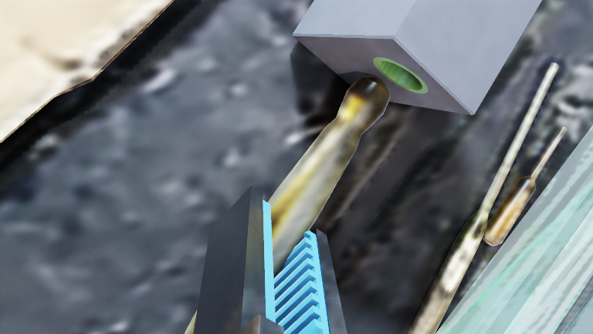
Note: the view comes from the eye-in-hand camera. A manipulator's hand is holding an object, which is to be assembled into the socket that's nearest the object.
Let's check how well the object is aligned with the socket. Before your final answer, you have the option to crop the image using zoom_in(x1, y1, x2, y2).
zoom_in(300, 0, 480, 180)
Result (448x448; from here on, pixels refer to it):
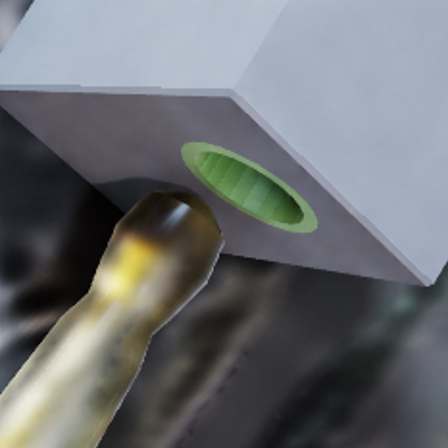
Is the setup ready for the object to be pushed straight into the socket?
Not yet. Swing the object's back end 2.9 degrees right, pivoting on its leading end. Shift the object 3.6 mm right and 9.5 mm towards the camera. Then slide it straight in.
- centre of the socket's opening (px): (248,188)
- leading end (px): (196,203)
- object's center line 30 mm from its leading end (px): (31,442)
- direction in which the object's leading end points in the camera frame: [0.57, -0.82, 0.10]
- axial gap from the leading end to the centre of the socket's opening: 1.2 mm
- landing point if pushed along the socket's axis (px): (202,194)
